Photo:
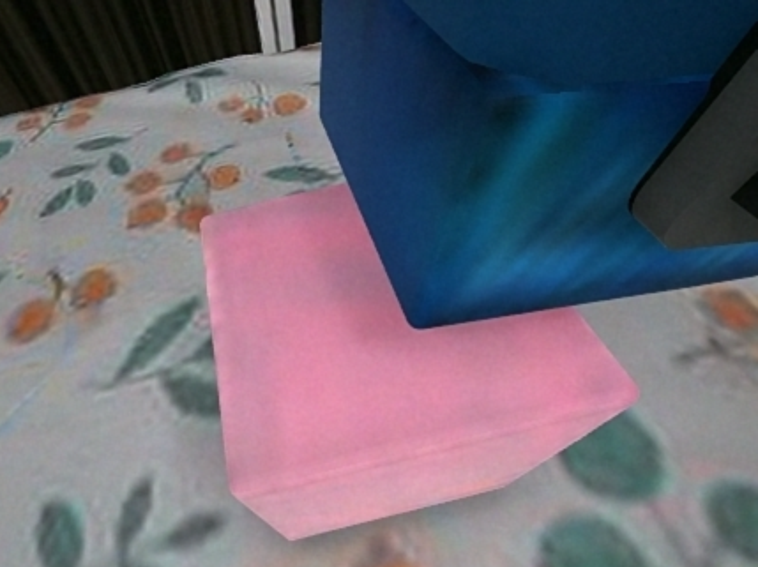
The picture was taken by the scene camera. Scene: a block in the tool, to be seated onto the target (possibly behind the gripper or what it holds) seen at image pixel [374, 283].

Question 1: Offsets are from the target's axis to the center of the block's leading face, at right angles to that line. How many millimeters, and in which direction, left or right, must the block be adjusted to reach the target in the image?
20.2 mm, left

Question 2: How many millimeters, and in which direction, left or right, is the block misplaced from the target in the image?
20.2 mm, right

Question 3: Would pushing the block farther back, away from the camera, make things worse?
Yes

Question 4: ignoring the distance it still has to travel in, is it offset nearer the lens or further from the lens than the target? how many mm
further from the lens, 22.4 mm

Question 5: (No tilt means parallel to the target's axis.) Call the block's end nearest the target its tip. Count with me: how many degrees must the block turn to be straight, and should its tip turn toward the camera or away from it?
4.5 degrees, away from the camera.

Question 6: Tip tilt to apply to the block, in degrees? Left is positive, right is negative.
-4.6°

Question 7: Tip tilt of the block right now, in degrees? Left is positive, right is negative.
+4.6°

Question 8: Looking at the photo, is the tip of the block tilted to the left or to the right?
To the left.
